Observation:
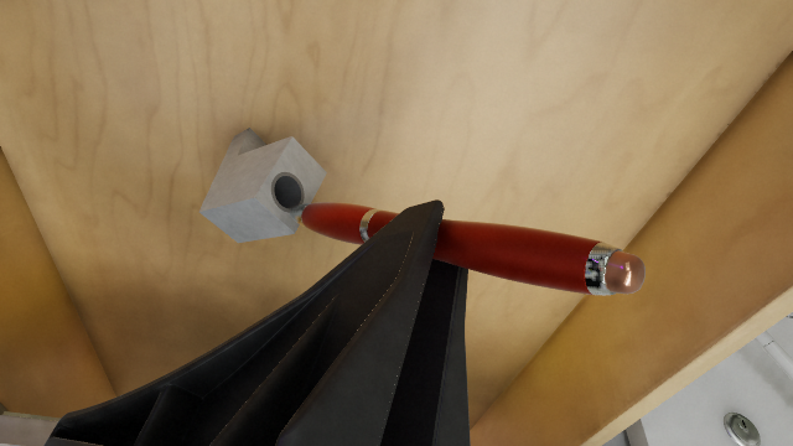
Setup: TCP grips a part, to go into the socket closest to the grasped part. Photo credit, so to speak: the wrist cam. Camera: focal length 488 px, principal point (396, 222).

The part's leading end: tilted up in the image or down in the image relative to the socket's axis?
up
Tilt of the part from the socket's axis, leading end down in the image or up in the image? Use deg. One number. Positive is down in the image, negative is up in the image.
-10
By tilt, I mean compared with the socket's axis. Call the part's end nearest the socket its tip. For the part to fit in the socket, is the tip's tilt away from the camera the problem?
Yes
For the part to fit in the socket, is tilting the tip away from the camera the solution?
No
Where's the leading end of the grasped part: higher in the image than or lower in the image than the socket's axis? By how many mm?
lower, 8.5 mm
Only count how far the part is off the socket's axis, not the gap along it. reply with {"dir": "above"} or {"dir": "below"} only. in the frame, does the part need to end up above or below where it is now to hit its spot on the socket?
{"dir": "above"}
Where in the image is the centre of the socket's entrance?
(288, 192)
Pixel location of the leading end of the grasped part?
(293, 212)
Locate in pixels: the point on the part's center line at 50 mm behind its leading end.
(369, 226)
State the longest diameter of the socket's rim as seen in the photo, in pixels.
34 px
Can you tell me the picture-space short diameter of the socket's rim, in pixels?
26 px
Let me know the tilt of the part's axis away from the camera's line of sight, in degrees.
29 degrees
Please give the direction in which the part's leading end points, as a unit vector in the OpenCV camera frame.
[-0.65, -0.11, 0.76]
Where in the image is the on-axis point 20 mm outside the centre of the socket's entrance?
(321, 184)
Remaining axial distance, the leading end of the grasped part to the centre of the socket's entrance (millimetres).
2.4 mm
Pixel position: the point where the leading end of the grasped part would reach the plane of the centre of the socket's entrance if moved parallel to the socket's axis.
(289, 213)
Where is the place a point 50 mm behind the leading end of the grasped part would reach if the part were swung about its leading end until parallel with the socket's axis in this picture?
(389, 193)
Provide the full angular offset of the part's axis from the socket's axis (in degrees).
17 degrees
